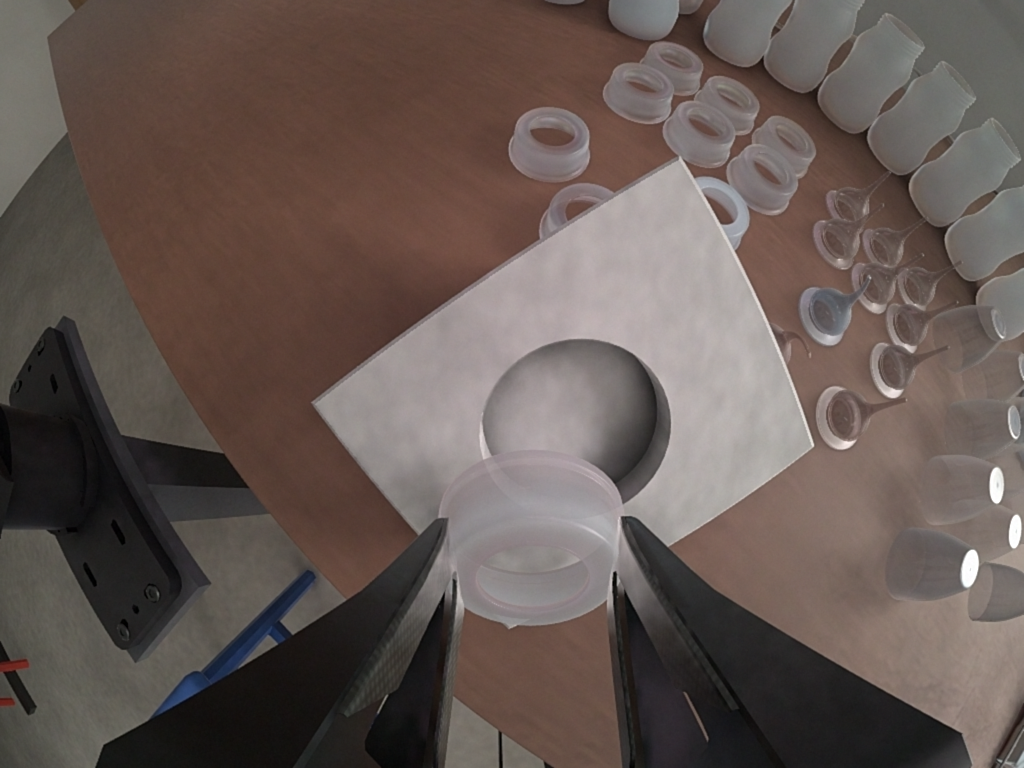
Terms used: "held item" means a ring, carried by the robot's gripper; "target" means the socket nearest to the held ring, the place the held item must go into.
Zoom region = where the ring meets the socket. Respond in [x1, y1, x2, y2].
[240, 210, 760, 730]
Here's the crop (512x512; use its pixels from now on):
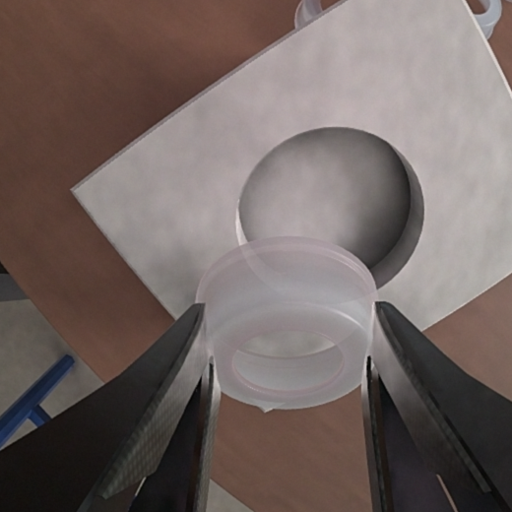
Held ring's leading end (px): (286, 306)
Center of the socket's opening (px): (332, 222)
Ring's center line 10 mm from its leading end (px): (287, 337)
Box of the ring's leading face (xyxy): [196, 235, 376, 360]
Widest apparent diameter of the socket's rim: 191 px
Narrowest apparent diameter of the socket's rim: 174 px
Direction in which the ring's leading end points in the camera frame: [0.01, -0.48, 0.88]
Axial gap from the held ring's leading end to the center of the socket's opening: 5.8 mm
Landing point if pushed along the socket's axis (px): (285, 294)
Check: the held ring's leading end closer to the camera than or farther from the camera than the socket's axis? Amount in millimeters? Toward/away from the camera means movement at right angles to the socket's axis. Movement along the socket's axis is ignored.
17.2 mm farther
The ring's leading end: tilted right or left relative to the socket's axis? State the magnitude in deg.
4° right
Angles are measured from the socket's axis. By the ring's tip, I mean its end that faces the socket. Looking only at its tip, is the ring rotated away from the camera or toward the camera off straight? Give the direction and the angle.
Toward the camera, 12°
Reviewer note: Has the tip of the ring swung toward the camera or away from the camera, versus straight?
The tip has swung 12° toward the camera.
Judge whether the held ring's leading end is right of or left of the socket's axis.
Left
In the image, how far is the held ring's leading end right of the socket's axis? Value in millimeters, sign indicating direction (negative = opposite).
-15.0
